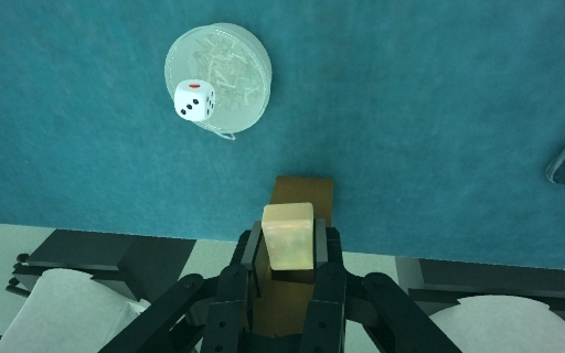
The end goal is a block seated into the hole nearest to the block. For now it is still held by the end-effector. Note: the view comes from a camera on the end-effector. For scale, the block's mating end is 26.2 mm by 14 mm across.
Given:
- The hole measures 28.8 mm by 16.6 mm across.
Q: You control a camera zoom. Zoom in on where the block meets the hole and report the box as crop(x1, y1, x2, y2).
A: crop(230, 180, 360, 310)
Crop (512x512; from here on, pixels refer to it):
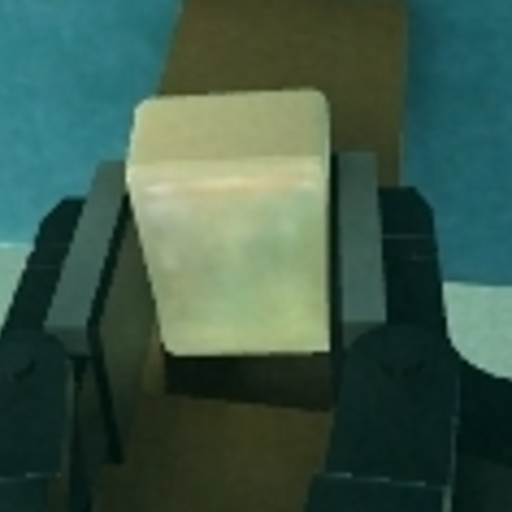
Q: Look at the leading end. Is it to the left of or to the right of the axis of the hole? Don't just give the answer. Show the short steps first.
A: Leading end at (252, 319), hole at (242, 354)
Gap along the axis ≈ 2.4 mm
Pushed straight in, it lands at (252, 329)
Its miss has a component of 10.3 px to the right
Scale that way ≈ 6.54 px/mm
Offset = 10.3 / 6.54 = 1.6 mm
=> Right
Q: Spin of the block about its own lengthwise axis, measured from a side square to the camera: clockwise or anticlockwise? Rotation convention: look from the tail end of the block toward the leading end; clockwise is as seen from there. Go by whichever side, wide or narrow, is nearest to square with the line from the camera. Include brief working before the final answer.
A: Across its leading end, its midline runs from (170, 320) to (334, 319)
Square to the camera, that would run from (170, 332) to (333, 306)
So it's rolled about 10° clockwise
=> Clockwise
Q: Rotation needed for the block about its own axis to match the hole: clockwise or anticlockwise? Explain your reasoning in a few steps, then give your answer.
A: Across its leading end, its midline runs from (170, 320) to (334, 319)
Matched to the hole, that would run from (171, 315) to (334, 324)
So it's rolled about 4° anticlockwise
=> Clockwise
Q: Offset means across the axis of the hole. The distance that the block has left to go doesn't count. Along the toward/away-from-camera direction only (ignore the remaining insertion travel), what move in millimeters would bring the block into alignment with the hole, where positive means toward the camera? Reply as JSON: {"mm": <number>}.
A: {"mm": 4.6}
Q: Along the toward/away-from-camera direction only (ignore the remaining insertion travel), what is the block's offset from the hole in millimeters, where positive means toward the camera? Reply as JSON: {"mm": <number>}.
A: {"mm": -4.6}
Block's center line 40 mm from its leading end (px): (224, 141)
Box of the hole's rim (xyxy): [138, 300, 341, 414]
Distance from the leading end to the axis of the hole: 4.9 mm
